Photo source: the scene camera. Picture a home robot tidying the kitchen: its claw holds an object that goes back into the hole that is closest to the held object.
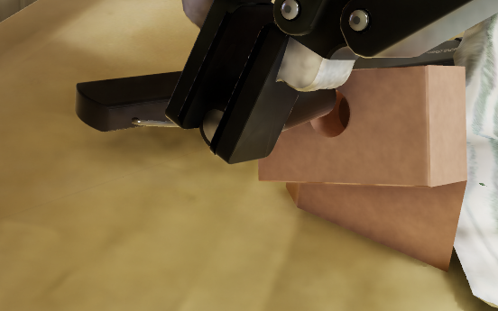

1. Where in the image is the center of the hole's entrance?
[329, 113]
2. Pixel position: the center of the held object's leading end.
[320, 92]
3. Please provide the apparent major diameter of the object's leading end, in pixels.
44 px
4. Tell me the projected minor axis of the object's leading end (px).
35 px
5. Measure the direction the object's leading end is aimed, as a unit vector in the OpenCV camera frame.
[0.59, -0.23, 0.77]
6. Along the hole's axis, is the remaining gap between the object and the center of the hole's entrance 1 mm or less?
Yes
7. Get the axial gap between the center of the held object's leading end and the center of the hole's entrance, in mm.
1 mm
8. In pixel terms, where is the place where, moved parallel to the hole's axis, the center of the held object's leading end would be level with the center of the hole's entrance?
[321, 92]
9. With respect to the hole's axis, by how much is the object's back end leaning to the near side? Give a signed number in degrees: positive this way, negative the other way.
0
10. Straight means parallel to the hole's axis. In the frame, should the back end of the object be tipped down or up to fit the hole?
up
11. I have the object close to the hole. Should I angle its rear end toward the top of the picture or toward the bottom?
Top
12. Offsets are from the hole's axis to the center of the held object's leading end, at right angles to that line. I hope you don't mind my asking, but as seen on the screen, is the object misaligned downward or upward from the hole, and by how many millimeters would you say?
Upward, 6 mm
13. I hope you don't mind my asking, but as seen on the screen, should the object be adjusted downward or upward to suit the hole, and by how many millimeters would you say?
Downward, 6 mm
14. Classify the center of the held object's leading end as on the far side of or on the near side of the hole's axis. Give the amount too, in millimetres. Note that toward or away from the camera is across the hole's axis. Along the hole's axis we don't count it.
Far side, 3 mm
